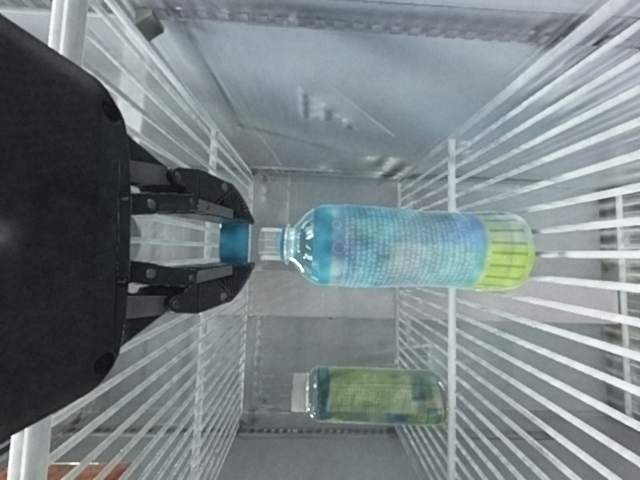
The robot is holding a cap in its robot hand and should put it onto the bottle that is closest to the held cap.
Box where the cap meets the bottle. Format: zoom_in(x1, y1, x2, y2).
zoom_in(210, 180, 310, 280)
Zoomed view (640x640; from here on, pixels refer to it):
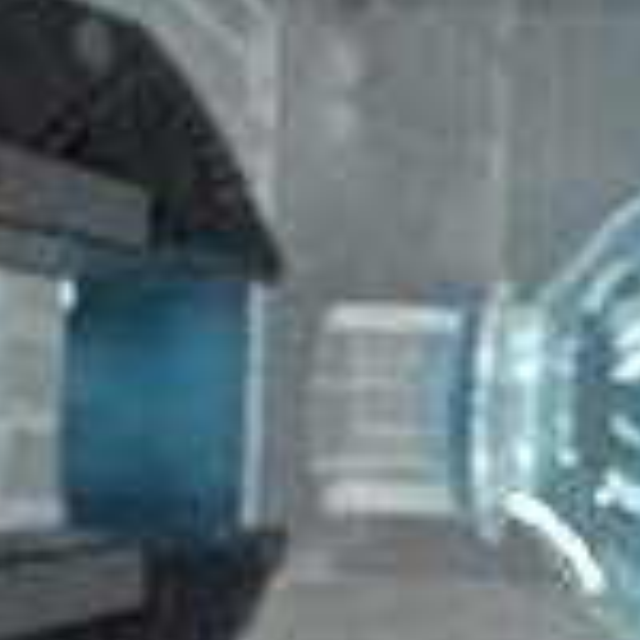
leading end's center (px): [247, 404]
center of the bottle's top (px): [332, 406]
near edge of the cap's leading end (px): [250, 403]
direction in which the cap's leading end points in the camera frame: [0.95, 0.02, 0.32]
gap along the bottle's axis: 10 mm
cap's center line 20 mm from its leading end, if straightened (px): [82, 398]
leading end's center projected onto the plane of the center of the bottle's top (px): [326, 407]
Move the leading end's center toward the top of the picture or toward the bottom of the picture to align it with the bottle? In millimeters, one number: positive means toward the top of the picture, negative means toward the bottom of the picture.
0
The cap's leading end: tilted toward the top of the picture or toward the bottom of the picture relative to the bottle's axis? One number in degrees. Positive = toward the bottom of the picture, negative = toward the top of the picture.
-1
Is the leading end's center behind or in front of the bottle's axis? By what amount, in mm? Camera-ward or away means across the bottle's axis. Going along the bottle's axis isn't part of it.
Can't tell exactly from this view: somewhere between 8 mm in front and 8 mm behind. I'd look again from closer, or from another side.
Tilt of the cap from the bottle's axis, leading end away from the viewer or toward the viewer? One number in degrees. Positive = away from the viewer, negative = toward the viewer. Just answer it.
17
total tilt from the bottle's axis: 17°
